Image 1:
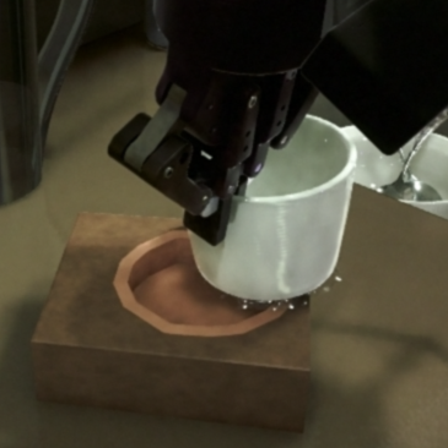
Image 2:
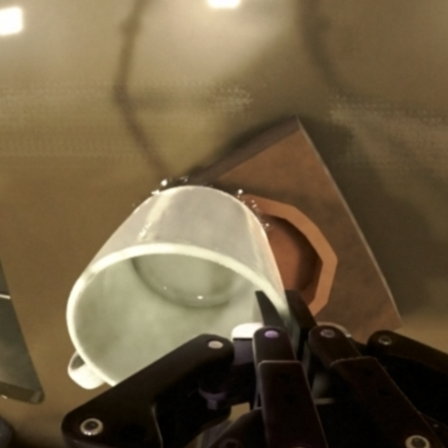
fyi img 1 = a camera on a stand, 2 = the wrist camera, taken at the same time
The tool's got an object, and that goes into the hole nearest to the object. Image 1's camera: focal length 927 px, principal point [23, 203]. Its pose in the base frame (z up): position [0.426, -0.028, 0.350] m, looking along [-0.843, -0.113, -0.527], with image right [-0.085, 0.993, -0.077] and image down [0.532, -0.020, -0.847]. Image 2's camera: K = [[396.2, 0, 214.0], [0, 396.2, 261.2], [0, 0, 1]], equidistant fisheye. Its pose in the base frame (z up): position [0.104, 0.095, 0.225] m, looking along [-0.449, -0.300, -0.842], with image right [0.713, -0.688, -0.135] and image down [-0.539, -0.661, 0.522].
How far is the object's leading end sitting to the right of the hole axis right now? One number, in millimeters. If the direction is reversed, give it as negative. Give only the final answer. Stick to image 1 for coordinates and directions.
32.6
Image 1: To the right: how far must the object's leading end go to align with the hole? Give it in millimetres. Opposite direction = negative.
-32.6
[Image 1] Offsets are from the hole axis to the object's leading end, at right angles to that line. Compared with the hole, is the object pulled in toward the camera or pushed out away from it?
Pushed out
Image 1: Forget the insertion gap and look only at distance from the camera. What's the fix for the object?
Move it toward the camera.
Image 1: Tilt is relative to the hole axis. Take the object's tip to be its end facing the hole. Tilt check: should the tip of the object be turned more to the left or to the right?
left
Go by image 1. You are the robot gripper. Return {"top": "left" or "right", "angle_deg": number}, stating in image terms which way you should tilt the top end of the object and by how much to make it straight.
{"top": "right", "angle_deg": 4}
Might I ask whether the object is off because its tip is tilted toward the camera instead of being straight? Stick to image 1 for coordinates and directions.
No
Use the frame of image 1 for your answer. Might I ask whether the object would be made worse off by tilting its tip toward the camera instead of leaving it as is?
No
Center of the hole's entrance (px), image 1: [201, 279]
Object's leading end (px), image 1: [263, 263]
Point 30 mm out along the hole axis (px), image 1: [202, 233]
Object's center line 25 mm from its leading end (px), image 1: [263, 225]
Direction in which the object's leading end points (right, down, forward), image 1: [0.15, 0.83, 0.53]
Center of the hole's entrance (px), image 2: [248, 277]
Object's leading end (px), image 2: [196, 247]
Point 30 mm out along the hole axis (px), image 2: [244, 310]
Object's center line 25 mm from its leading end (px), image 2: [191, 275]
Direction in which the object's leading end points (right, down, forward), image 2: [0.07, -0.56, 0.83]
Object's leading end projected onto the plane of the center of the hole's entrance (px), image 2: [198, 241]
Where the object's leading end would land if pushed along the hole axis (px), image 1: [263, 272]
